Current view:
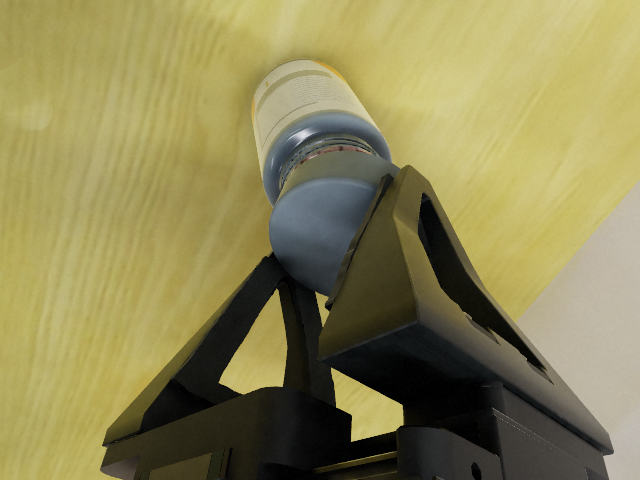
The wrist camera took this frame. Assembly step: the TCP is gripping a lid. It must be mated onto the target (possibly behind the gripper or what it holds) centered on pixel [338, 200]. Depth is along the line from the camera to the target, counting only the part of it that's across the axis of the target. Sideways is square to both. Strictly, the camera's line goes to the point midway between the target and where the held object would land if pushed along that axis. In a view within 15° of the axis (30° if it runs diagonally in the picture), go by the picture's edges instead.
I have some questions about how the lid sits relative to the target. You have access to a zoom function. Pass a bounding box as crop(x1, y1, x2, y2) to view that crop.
crop(200, 90, 480, 370)
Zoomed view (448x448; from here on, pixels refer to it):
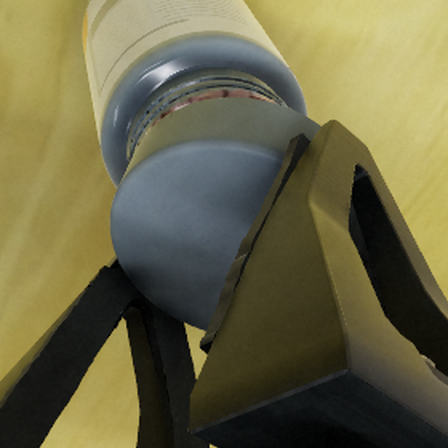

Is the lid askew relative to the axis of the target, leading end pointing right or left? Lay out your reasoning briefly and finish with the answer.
Leading end at (244, 202)
10 mm back along its center line: (235, 232)
If it were straight, that would be at (256, 228)
The difference has a component of 19.9 px left
At about 4.98 px/mm, that's 19.9 / 4.98 = 4.0 mm
Its tail end leans asin(4.0 / 10) = 24° that way, so its leading end points right
Final answer: Right

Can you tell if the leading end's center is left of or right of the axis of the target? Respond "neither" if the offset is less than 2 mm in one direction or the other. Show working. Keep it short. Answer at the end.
Leading end at (244, 202), target at (221, 176)
Gap along the axis ≈ 11.2 mm
Pushed straight on, it lands at (233, 176)
Its miss has a component of 11.6 px right
Scale that way ≈ 4.52 px/mm
Offset = 11.6 / 4.52 = 2.6 mm
Final answer: Right
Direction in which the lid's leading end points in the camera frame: [0.23, -0.63, 0.74]
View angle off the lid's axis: 38 degrees
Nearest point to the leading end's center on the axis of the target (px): (231, 203)
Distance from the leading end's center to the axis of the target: 2.8 mm
